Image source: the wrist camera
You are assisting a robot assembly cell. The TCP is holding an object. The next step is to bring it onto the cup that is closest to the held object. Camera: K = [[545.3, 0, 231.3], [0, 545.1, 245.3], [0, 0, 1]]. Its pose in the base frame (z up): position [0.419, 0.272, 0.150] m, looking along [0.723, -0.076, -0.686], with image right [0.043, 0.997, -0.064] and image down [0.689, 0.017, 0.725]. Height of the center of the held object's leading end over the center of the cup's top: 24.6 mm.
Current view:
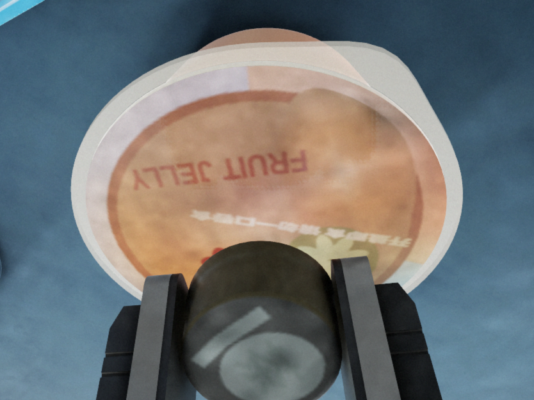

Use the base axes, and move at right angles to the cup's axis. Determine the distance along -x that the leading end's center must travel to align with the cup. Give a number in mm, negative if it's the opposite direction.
-0.3
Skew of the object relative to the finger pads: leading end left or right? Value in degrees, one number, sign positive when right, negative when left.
0
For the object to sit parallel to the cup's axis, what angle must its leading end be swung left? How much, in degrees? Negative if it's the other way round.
-1
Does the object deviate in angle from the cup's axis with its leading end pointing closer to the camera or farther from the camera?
Farther
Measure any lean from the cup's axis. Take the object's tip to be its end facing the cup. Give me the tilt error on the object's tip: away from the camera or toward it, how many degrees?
Away from the camera, 16°
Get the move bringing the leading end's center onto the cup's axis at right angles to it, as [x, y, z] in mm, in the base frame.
[0.3, 0.1, 0.0]
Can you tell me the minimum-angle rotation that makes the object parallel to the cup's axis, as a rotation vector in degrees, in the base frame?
[1, 16, 0]
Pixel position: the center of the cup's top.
(264, 223)
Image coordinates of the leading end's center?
(261, 304)
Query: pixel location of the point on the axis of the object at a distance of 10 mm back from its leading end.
(260, 335)
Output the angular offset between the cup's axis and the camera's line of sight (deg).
44
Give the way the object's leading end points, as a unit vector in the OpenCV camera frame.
[0.06, -0.50, 0.86]
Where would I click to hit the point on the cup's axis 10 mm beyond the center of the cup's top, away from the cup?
(263, 253)
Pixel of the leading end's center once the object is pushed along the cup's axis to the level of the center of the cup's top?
(264, 222)
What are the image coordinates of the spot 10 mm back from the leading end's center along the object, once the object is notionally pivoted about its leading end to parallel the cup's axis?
(259, 345)
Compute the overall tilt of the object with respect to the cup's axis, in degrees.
16
